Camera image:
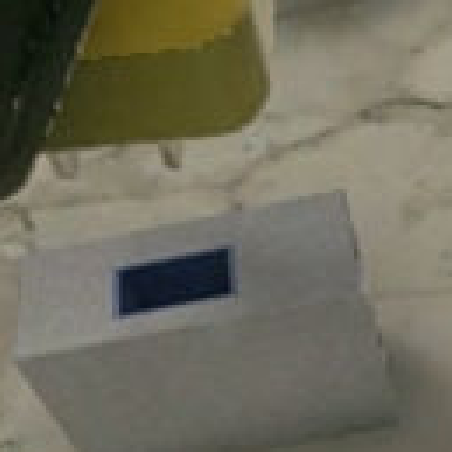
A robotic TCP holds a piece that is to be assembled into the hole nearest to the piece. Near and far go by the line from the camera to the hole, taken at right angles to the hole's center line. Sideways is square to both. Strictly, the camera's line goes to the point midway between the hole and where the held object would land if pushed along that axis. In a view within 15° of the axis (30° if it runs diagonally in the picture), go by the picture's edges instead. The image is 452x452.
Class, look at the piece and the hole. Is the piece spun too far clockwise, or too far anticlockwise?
clockwise
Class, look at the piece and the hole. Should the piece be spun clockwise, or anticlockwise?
anticlockwise
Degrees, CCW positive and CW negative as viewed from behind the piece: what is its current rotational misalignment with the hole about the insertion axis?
-8°
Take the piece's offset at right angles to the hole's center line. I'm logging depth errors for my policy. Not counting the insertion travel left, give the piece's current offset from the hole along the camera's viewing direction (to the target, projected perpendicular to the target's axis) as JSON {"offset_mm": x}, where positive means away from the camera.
{"offset_mm": -2}
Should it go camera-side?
No.
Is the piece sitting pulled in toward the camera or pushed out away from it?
Pulled in toward the camera, 2 mm.
